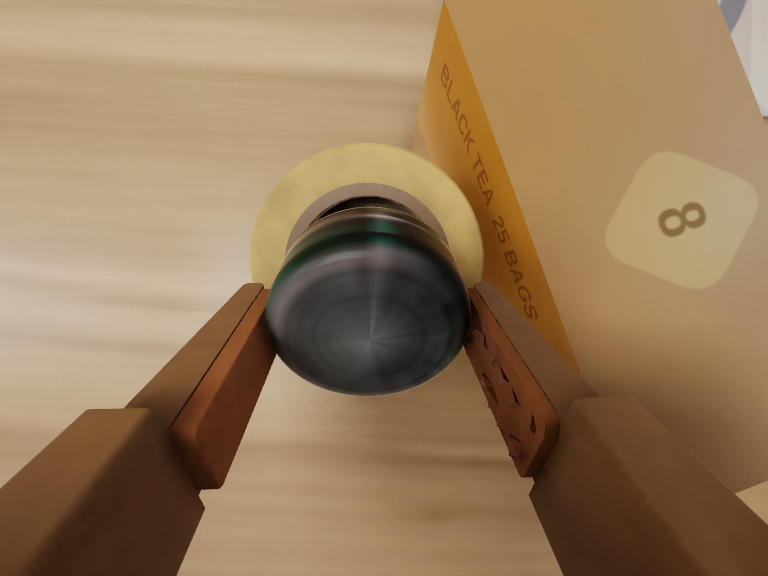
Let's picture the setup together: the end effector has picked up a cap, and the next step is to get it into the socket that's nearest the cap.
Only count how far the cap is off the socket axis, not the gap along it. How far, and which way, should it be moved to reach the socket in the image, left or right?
1 mm left

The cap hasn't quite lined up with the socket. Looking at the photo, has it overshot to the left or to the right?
It has overshot to the right.

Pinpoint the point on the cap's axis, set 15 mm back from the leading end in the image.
(370, 335)

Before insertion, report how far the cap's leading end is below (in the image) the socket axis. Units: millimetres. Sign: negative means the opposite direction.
0

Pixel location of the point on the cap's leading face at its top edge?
(369, 205)

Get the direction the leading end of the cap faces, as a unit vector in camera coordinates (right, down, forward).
[-0.04, -0.57, 0.82]

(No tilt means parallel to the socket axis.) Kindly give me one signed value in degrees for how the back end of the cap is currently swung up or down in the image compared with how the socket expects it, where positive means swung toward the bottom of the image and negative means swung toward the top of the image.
+20°

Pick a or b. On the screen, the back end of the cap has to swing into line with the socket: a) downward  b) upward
b

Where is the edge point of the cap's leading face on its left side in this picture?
(282, 291)

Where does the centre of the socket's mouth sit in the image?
(368, 270)

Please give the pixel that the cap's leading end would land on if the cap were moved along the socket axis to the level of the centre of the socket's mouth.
(370, 272)

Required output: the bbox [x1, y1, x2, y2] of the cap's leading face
[281, 206, 457, 351]

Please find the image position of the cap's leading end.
(370, 290)

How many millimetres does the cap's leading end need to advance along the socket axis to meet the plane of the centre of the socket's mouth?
Hard to tell when looking along the axis: roughly 15 to 26 mm. A side view would settle it.
